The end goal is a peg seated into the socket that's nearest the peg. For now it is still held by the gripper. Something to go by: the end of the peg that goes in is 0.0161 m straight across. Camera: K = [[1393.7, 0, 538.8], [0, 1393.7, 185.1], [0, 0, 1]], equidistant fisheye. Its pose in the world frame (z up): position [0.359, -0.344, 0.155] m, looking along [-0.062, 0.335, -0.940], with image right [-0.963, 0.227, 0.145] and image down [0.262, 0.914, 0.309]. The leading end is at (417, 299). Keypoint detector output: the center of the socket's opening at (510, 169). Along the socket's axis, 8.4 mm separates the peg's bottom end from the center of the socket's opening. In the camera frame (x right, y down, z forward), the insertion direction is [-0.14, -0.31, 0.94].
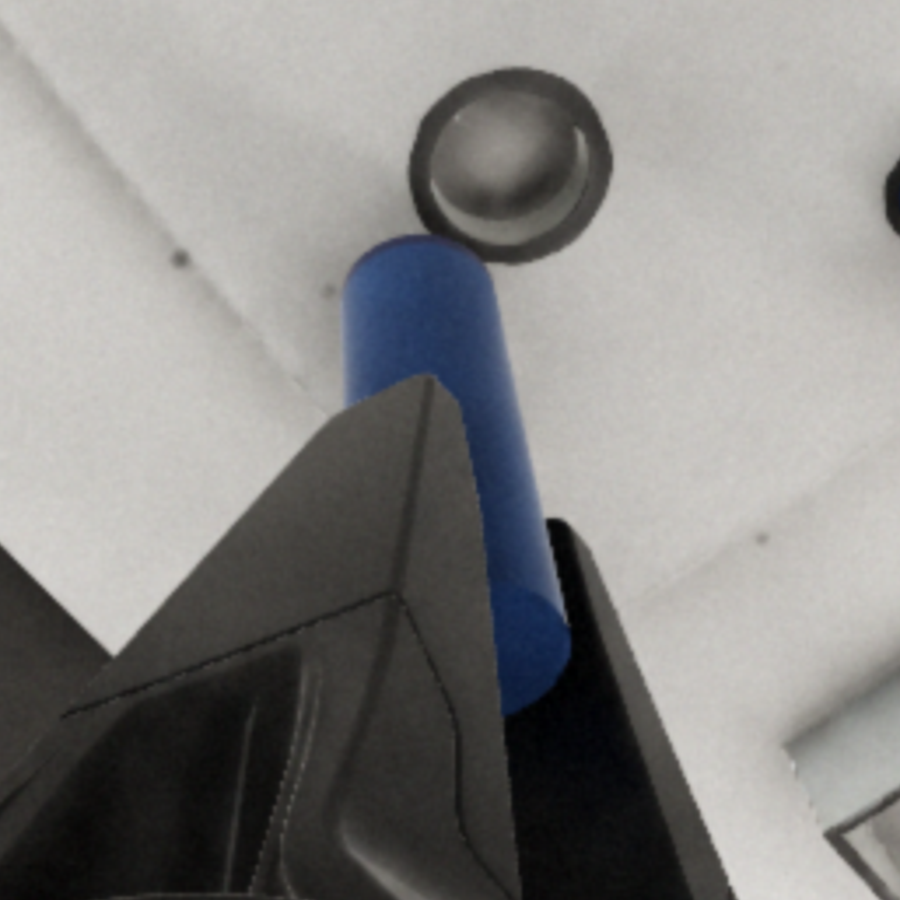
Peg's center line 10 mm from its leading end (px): (424, 354)
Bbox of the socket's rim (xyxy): [430, 92, 589, 245]
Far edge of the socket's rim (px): (529, 242)
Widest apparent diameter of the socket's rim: 162 px
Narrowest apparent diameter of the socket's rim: 151 px
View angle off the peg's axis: 33°
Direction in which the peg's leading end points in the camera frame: [-0.14, -0.46, 0.87]
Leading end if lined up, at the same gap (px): (521, 194)
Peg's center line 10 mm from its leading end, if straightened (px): (424, 339)
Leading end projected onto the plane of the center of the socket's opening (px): (412, 269)
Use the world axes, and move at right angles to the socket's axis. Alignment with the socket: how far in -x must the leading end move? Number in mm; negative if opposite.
+13.0
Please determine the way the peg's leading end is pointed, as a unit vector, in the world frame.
[-0.04, -0.16, -0.99]
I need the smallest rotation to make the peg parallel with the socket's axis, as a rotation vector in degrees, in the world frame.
[9, -2, 0]
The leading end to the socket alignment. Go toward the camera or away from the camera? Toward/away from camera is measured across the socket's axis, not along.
Toward
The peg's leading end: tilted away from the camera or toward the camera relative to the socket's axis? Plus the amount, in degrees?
Toward, 9°
